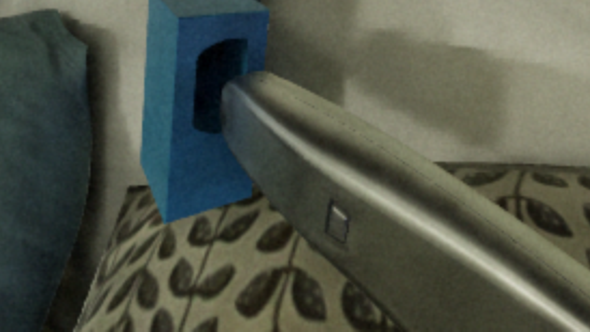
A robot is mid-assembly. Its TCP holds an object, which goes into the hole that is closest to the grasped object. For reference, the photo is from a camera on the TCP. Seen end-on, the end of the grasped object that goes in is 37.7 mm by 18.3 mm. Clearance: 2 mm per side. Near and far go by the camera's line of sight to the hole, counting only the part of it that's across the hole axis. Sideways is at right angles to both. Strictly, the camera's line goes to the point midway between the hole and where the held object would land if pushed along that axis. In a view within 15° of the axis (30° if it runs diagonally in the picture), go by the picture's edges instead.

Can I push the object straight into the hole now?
Not yet. Tilt the object's back end 6.6° left and 9.9° to the near side, pivoting on its leading end. Move the object 0.50 cm to the near side. Then guide it straight in.
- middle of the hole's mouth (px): [220, 87]
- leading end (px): [230, 97]
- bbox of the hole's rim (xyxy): [192, 38, 247, 133]
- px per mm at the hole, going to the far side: 2.0
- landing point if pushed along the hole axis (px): [227, 94]
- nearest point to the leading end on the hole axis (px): [223, 90]
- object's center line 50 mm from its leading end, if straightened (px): [290, 171]
